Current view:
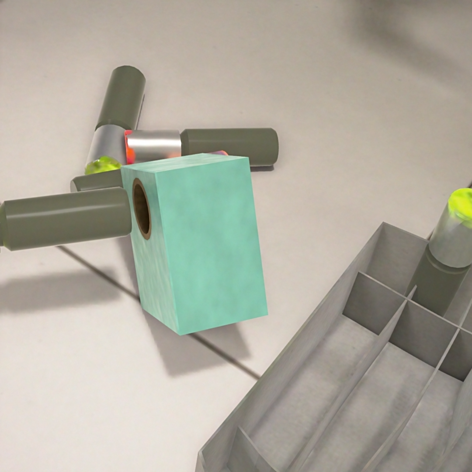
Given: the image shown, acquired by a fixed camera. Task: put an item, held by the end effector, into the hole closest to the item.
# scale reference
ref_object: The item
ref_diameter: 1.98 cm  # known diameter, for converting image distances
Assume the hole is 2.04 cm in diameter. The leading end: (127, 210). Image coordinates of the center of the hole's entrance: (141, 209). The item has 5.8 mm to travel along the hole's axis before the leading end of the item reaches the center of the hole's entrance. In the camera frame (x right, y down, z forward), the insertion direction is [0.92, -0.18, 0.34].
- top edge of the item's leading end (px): (124, 186)
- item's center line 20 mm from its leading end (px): (77, 217)
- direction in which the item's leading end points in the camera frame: [0.96, -0.14, 0.25]
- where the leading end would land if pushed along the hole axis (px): (141, 208)
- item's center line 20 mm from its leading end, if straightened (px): (78, 219)
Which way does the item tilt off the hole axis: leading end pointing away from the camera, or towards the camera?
towards
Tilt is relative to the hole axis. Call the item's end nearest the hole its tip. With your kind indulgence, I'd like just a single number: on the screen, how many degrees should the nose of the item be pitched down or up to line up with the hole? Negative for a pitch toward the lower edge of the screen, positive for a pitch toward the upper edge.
+3°
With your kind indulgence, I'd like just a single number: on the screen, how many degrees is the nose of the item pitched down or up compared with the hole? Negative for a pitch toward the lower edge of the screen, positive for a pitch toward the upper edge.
-3°
